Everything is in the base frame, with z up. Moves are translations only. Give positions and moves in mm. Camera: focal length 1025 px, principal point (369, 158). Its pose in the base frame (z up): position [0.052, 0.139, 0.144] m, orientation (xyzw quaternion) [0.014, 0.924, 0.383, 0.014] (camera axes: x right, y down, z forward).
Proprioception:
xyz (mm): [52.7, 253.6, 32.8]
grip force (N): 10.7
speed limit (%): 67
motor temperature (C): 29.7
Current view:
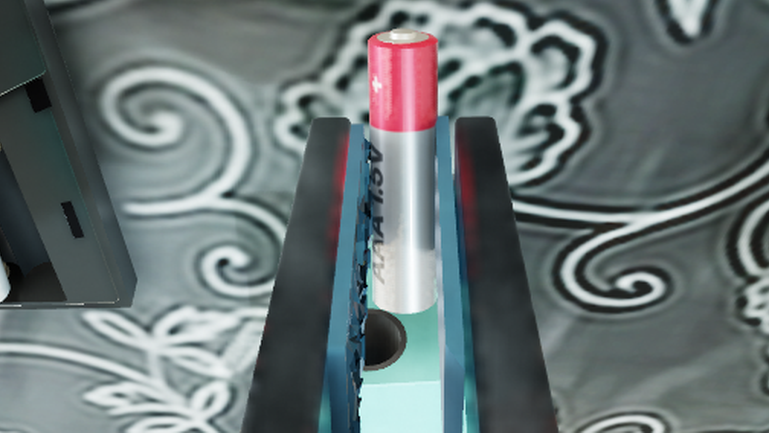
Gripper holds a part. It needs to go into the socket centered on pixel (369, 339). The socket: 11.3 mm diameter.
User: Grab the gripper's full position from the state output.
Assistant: [52.7, 253.6, 32.8]
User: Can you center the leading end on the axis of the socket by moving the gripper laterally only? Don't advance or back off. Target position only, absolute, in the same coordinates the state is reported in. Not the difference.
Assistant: [59.3, 253.6, 25.9]
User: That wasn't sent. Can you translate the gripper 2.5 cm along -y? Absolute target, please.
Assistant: [52.7, 228.6, 32.8]
